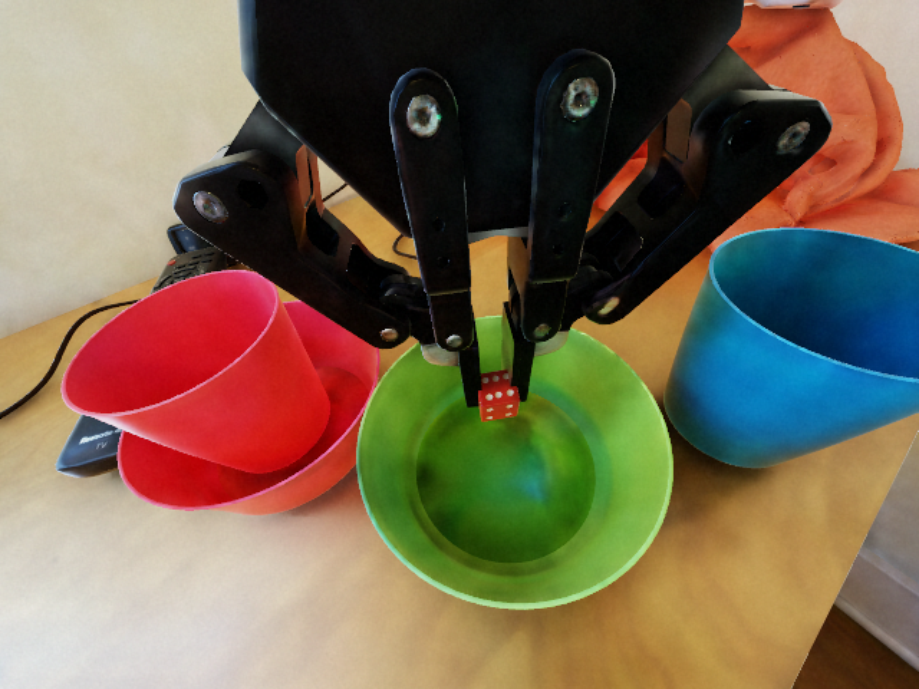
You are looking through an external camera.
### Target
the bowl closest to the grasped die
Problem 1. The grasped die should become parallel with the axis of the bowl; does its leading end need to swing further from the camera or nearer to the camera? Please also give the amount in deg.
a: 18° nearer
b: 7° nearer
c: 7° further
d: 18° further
b

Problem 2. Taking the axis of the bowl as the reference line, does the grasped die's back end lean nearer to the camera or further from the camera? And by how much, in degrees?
7° nearer

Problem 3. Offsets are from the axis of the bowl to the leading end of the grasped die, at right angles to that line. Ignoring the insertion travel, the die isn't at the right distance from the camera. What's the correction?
Bring it closer to the camera.

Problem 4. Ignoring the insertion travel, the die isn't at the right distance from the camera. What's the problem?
It's too far from the camera.

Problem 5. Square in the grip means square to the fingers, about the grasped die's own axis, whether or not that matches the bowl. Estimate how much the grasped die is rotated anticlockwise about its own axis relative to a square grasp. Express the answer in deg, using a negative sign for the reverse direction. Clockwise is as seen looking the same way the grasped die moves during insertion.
+4

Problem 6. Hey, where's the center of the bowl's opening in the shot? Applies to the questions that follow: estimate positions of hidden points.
[504, 418]

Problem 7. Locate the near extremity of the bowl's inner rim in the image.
[511, 605]

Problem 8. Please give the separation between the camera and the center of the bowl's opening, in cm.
13.6 cm

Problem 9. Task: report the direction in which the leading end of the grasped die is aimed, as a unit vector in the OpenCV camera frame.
[0.09, 0.57, 0.82]

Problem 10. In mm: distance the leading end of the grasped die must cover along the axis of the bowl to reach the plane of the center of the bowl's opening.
1 mm

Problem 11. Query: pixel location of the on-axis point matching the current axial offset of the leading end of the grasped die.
[504, 417]

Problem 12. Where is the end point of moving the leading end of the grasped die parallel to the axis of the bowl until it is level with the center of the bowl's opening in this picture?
[496, 404]
